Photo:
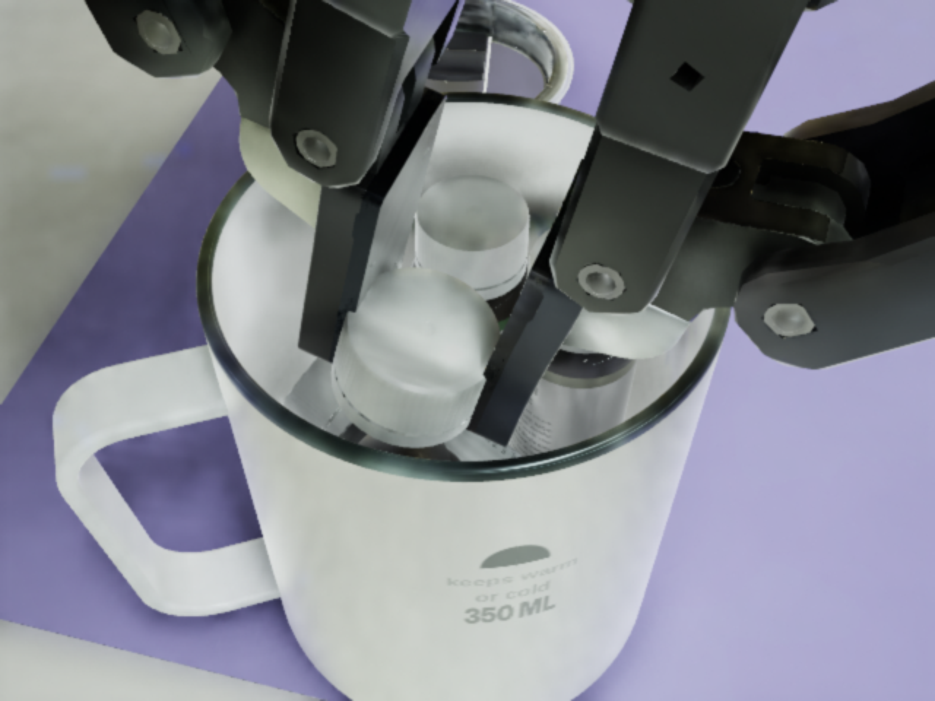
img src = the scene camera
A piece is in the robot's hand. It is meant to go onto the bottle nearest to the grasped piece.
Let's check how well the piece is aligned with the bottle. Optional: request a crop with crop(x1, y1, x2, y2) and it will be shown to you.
crop(230, 250, 550, 570)
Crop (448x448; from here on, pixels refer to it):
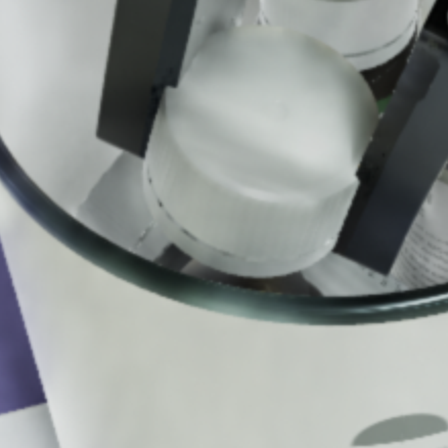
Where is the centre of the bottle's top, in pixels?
(239, 300)
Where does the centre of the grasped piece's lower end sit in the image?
(248, 186)
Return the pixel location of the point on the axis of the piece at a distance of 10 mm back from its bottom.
(267, 129)
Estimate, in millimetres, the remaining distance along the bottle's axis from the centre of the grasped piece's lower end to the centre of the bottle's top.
21.3 mm
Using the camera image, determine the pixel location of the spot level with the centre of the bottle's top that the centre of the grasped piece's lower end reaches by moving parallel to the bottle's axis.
(255, 302)
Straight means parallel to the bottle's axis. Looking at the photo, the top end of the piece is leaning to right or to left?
right
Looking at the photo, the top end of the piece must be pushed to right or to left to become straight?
left
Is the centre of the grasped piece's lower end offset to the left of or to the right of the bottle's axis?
right
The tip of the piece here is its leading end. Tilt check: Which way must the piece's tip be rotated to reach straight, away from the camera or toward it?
The tip must be rotated 6° toward the camera.
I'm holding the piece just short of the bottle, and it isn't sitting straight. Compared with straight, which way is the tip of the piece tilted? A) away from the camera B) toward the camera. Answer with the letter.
A
